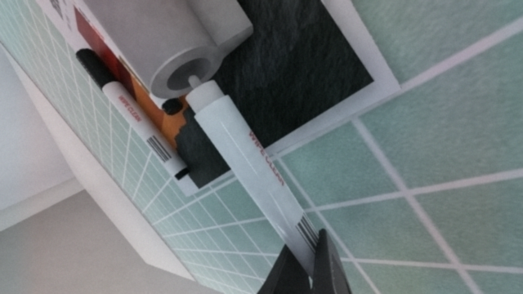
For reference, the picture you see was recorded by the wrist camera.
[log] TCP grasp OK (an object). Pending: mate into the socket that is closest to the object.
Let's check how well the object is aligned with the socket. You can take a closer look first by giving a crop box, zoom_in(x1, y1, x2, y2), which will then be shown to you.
zoom_in(120, 10, 340, 230)
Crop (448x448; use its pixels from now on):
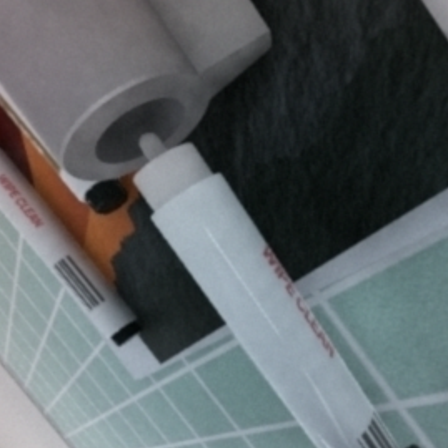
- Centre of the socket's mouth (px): (142, 132)
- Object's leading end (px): (143, 134)
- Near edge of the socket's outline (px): (127, 111)
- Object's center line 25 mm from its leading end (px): (221, 247)
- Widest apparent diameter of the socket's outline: 102 px
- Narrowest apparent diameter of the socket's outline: 46 px
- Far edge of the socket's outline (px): (154, 149)
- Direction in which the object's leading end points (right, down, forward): [-0.54, -0.82, -0.20]
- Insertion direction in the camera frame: [-0.57, -0.82, -0.08]
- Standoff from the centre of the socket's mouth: 1.9 mm
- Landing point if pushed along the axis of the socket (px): (137, 126)
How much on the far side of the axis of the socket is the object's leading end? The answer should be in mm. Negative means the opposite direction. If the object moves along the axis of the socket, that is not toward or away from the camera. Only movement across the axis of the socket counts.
-3.4
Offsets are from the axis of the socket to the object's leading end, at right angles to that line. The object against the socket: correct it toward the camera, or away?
away
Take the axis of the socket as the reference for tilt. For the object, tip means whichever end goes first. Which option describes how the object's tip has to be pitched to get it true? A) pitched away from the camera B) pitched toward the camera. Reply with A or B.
A
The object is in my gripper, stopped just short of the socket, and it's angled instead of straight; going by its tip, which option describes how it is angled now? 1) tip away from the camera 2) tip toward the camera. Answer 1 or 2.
2
